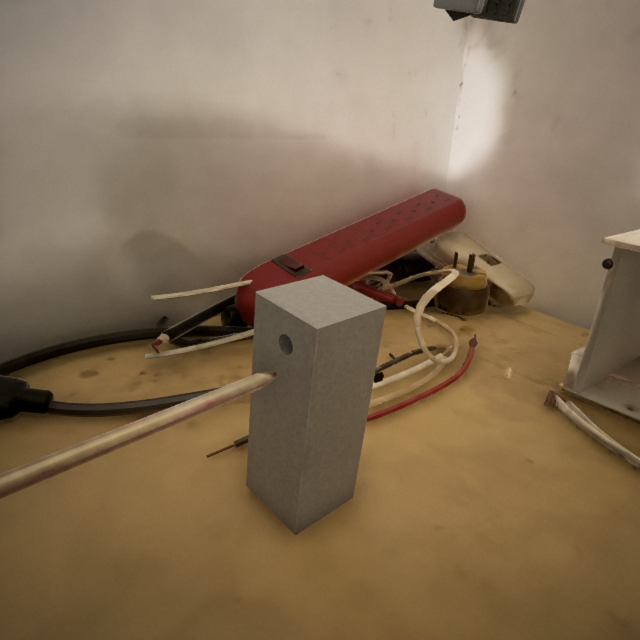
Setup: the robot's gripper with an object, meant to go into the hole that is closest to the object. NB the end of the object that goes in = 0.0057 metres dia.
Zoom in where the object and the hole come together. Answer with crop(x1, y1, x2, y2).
crop(200, 320, 320, 440)
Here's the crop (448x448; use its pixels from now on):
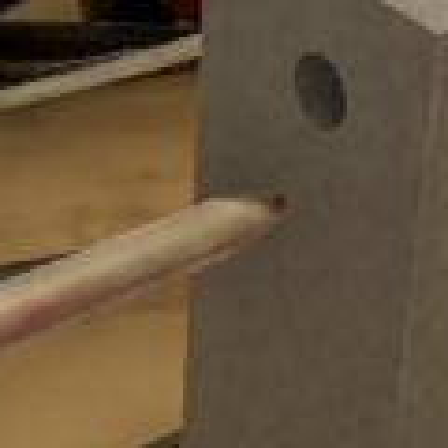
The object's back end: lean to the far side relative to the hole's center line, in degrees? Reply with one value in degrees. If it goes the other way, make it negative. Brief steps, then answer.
Leading end at [280, 203]
20 mm back along its center line: [126, 266]
If it were straight, that would be at [114, 266]
The difference has a component of 10.1 px to the near side
At about 5.11 px/mm, that's 10.1 / 5.11 = 2.0 mm
Its back end leans asin(2.0 / 20) = 6° that way, so its leading end points to the far side
Final answer: -6
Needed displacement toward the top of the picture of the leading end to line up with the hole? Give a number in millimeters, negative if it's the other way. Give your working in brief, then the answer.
Leading end at [280, 203], hole at [320, 91]
Gap along the axis ≈ 7.9 mm
Pushed straight in, it lands at [339, 180]
Its miss has a component of 90.4 px toward the bottom of the picture
Scale that way ≈ 9.63 px/mm
Offset = 90.4 / 9.63 = 9.4 mm
Final answer: 9.4
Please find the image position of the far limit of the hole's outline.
[298, 100]
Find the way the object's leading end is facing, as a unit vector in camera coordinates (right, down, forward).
[0.66, -0.22, 0.71]
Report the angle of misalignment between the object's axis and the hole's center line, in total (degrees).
6 deg
